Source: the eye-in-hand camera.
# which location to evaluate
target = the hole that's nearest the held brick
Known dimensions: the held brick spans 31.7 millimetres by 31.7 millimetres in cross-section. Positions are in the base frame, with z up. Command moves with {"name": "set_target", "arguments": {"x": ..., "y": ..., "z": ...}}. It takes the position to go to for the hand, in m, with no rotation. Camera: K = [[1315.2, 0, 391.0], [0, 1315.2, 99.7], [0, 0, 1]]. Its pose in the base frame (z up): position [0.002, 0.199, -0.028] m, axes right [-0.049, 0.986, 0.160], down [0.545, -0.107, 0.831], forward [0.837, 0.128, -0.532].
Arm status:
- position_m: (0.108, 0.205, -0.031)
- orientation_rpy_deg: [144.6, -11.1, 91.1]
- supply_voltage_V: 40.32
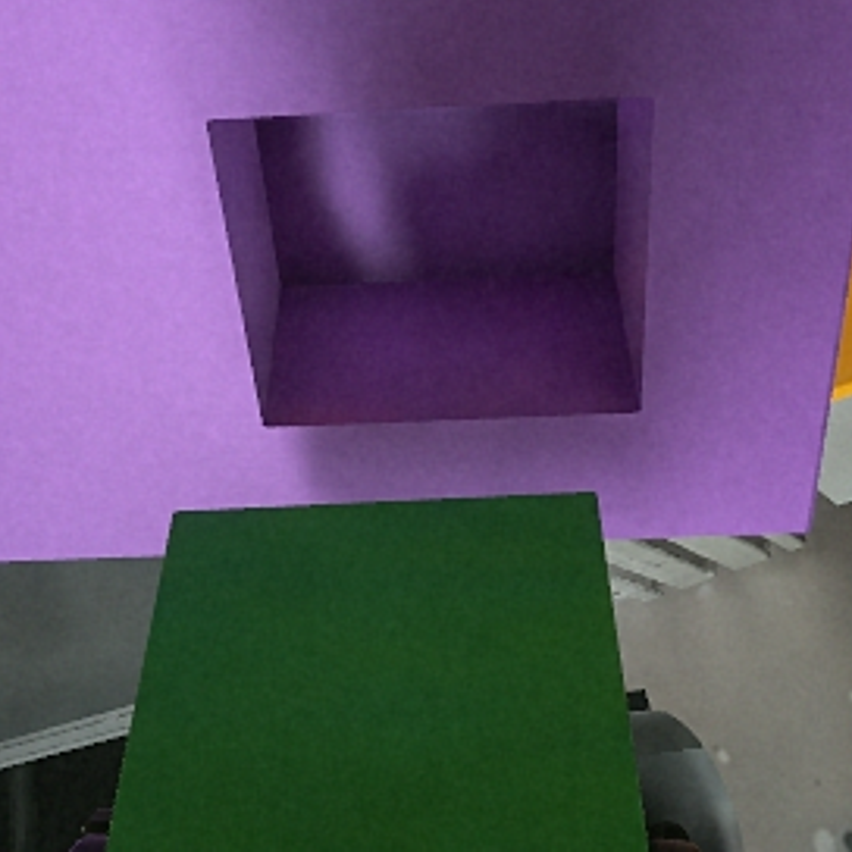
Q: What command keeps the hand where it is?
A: {"name": "set_target", "arguments": {"x": 0.108, "y": 0.205, "z": -0.031}}
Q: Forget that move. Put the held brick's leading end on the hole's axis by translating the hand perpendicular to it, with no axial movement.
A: {"name": "set_target", "arguments": {"x": 0.088, "y": 0.208, "z": -0.039}}
